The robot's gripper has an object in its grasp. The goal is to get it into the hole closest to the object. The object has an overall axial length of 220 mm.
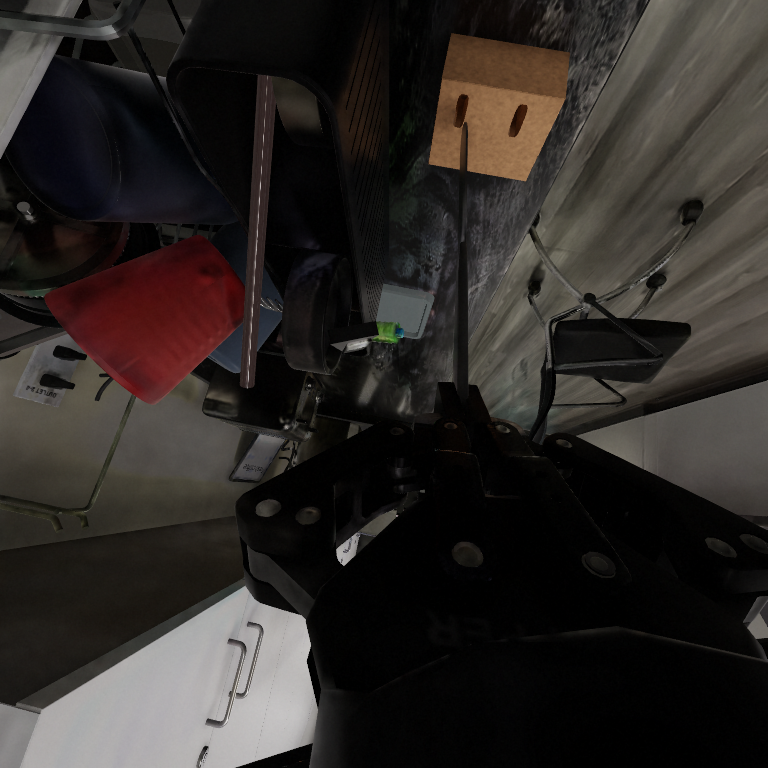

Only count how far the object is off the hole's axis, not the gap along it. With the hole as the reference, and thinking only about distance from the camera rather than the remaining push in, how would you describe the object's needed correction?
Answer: Closer to the camera
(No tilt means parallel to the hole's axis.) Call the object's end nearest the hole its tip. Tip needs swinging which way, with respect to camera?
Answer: Toward the camera.
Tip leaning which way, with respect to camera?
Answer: Away from the camera.
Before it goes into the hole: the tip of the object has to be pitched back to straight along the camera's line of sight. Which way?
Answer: Toward the lens
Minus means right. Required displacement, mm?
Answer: 4 mm
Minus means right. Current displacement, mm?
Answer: -4 mm
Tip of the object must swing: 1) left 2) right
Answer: 2
